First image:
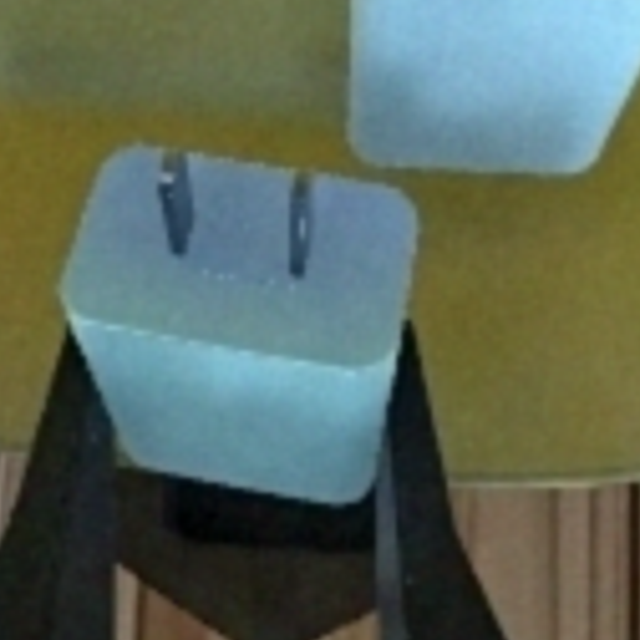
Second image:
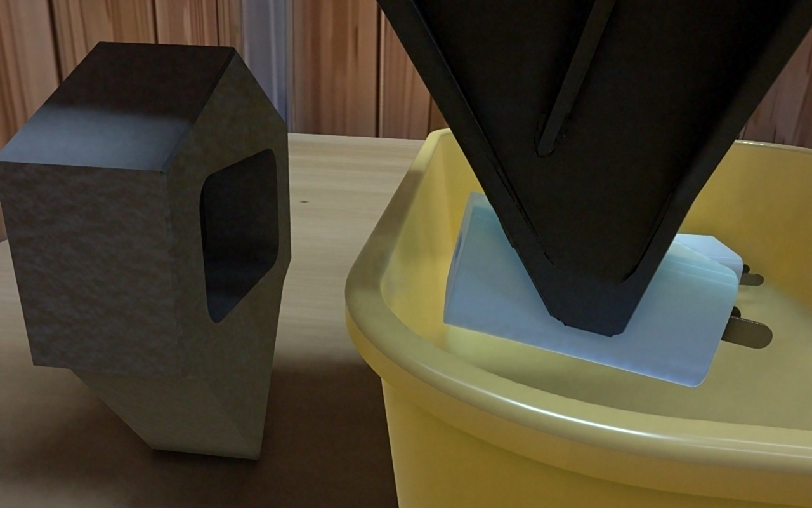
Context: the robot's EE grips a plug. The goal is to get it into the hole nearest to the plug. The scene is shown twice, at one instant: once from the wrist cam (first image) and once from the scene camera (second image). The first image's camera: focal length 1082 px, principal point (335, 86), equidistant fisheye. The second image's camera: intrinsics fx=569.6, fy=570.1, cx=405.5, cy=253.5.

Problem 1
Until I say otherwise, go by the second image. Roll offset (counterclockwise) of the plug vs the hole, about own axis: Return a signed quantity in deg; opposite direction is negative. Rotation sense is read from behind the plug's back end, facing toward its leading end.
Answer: -7

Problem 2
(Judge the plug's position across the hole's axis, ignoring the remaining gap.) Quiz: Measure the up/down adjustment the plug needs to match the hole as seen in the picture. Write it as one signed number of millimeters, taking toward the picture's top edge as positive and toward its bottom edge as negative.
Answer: +2 mm

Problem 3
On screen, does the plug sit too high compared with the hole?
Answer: No

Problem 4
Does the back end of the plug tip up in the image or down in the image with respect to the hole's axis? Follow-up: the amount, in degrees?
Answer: 10 degrees down

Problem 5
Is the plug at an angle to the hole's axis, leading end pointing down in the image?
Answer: No

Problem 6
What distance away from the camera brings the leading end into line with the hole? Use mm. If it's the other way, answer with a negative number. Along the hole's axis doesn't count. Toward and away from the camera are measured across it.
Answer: -2

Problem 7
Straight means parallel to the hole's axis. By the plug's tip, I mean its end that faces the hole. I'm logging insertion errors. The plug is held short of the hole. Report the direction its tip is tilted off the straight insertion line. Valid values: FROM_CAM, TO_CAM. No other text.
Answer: TO_CAM

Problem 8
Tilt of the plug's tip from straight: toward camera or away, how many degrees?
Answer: Toward, 2°

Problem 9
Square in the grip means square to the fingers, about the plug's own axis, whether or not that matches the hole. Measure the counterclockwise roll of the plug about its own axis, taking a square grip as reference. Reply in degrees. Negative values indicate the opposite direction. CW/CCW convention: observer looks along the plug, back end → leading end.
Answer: -10
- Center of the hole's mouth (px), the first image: (278, 470)
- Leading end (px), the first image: (256, 413)
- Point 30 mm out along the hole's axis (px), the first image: (269, 445)
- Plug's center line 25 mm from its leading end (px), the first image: (249, 341)
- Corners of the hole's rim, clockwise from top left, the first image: (172, 387), (395, 400), (389, 554), (158, 539)
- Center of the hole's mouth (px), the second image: (246, 227)
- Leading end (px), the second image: (457, 250)
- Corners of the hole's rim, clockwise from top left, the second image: (196, 180), (275, 144), (279, 258), (209, 333)
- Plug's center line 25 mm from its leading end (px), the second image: (575, 280)
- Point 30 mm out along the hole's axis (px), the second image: (386, 237)
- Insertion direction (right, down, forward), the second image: [-0.99, -0.07, 0.09]
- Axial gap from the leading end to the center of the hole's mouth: 45 mm
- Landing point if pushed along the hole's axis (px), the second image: (249, 236)
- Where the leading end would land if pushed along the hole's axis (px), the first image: (272, 458)

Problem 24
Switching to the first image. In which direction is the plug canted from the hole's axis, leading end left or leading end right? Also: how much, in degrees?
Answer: 1 degree left

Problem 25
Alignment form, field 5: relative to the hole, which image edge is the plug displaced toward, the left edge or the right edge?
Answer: Left edge

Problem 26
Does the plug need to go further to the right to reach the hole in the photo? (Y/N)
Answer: Y
